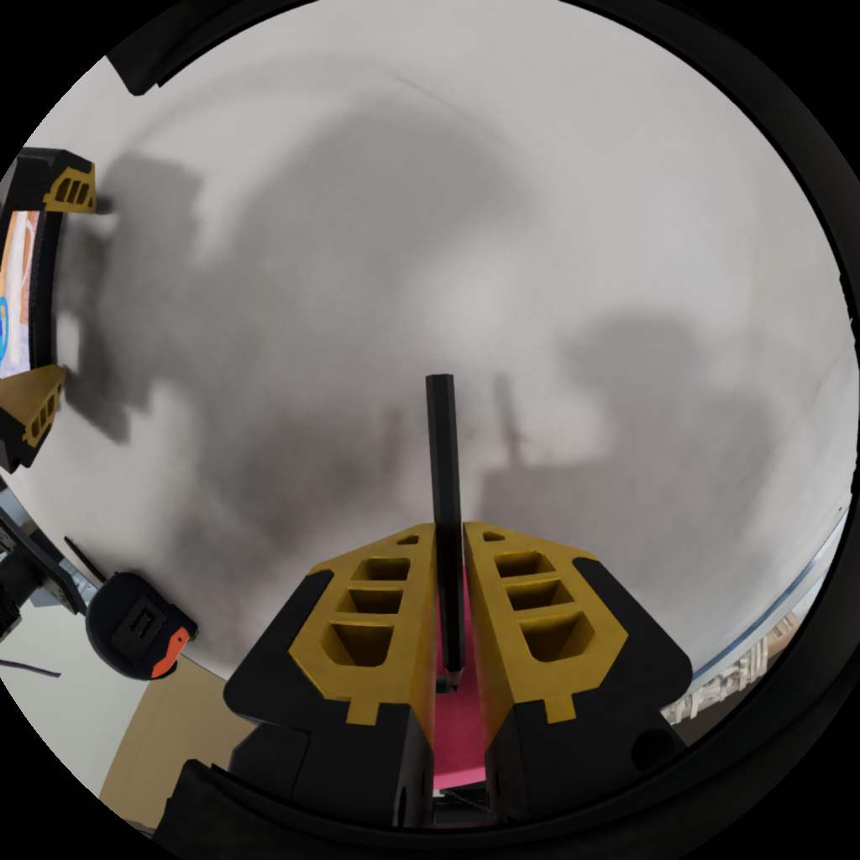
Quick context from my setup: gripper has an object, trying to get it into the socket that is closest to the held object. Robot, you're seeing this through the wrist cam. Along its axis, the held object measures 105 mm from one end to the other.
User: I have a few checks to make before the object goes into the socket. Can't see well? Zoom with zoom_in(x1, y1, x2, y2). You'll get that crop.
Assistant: zoom_in(390, 630, 510, 750)
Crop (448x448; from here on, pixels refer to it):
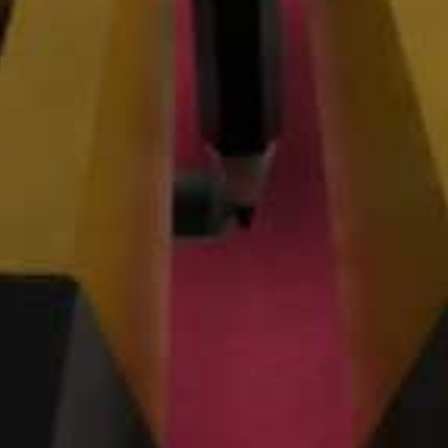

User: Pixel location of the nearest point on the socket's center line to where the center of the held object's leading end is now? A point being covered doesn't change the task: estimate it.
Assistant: [200, 169]

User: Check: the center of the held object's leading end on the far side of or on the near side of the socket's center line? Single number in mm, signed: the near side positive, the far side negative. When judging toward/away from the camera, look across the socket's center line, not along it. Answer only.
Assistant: 6

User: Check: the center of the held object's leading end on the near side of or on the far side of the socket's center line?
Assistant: near side

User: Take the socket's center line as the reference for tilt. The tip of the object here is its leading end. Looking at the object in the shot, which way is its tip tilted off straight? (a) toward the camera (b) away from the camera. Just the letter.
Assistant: a

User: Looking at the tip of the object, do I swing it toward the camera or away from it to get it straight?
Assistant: Away

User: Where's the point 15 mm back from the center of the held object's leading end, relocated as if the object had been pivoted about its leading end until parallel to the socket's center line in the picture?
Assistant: [259, 158]

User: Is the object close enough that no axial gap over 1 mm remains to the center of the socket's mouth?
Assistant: no

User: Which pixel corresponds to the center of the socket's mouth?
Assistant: [195, 204]

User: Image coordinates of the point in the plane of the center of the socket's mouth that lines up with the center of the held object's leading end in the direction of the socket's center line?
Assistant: [237, 258]

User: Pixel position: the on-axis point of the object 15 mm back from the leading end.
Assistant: [240, 117]

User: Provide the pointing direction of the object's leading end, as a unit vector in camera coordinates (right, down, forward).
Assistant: [0.06, 1.00, 0.05]

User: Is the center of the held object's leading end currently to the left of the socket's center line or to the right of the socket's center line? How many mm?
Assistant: 5 mm right

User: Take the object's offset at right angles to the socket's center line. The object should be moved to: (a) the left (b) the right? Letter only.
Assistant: a

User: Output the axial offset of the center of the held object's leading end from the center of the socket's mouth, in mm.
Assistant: 9

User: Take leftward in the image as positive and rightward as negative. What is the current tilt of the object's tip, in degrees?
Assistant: -8.1°

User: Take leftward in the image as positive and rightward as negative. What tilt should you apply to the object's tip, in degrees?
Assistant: 8.1°

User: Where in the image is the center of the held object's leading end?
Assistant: [244, 225]
